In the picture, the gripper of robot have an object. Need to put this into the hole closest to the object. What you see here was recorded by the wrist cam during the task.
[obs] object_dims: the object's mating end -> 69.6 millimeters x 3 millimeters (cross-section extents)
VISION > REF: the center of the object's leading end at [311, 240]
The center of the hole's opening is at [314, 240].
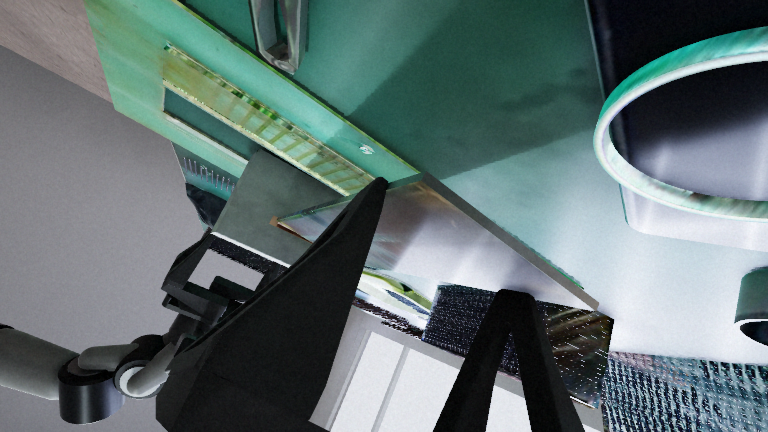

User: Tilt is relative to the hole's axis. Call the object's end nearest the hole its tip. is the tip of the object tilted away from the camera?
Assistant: yes

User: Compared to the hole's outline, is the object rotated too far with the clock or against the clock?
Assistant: with

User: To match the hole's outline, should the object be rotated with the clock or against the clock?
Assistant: against

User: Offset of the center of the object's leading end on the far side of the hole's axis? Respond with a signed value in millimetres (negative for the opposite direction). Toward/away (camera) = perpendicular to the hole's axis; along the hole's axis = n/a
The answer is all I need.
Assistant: -6

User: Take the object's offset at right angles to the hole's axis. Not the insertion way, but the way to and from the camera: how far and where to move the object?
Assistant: 6 mm farther from the camera
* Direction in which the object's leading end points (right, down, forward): [-0.38, 0.05, 0.92]
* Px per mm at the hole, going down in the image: 1.1

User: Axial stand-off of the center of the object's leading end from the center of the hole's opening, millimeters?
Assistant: Can't tell exactly at this size: probably 0 to 17 mm. A closer look would help.
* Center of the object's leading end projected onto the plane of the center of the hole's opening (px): [308, 240]
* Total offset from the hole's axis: 6 mm
